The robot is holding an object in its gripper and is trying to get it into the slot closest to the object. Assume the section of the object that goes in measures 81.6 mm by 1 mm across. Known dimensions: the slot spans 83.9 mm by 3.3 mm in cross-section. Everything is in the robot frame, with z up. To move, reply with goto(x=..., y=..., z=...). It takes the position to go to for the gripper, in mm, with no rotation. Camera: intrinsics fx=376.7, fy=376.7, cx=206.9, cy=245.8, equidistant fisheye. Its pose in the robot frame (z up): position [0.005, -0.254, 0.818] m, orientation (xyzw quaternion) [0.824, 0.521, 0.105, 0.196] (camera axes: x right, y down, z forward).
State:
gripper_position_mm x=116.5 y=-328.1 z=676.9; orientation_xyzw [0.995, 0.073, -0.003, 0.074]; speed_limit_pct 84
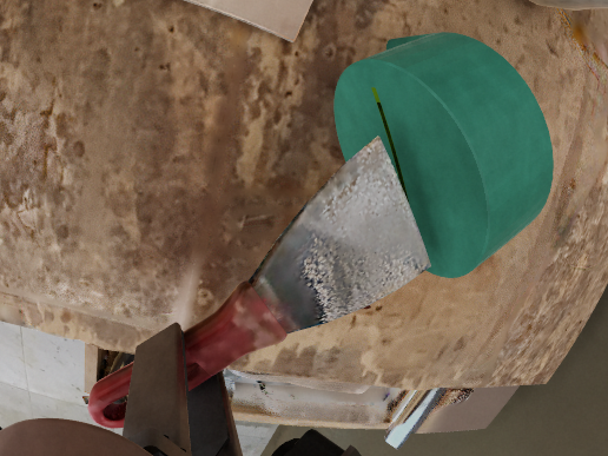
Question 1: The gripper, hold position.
goto(x=116.5, y=-328.1, z=676.9)
